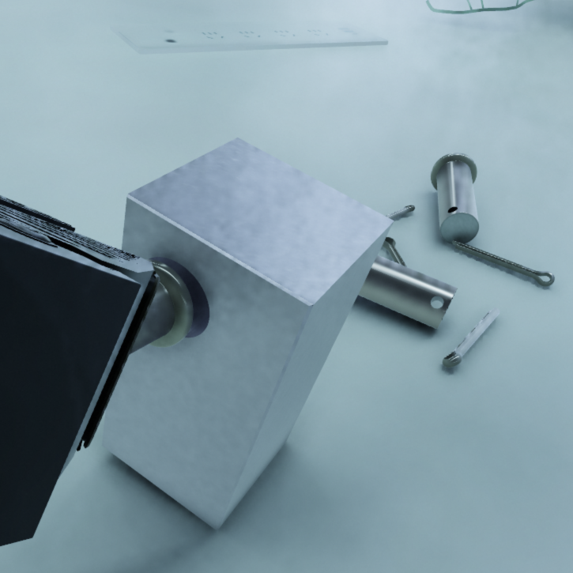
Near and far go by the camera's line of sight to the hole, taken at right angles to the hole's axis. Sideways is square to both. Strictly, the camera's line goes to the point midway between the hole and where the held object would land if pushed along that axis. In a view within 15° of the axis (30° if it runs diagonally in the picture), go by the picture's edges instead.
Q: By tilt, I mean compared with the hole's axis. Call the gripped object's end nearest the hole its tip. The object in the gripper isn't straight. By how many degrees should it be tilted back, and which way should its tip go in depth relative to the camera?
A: 8°, tip toward the camera
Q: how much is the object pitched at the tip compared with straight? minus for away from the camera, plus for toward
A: -8°
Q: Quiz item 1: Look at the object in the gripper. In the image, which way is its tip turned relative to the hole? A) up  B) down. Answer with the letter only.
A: B
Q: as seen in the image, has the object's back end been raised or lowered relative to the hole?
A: it's been raised.
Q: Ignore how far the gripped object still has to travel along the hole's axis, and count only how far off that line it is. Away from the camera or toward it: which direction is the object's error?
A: Toward the camera.
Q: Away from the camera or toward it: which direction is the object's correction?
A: Away from the camera.
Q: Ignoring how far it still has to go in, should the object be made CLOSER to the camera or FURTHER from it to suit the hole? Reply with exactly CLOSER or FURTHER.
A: FURTHER
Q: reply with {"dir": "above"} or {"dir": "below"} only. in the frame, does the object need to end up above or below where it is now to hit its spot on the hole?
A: {"dir": "below"}
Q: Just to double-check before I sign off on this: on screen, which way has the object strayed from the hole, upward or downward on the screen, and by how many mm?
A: Upward, 1.2 mm
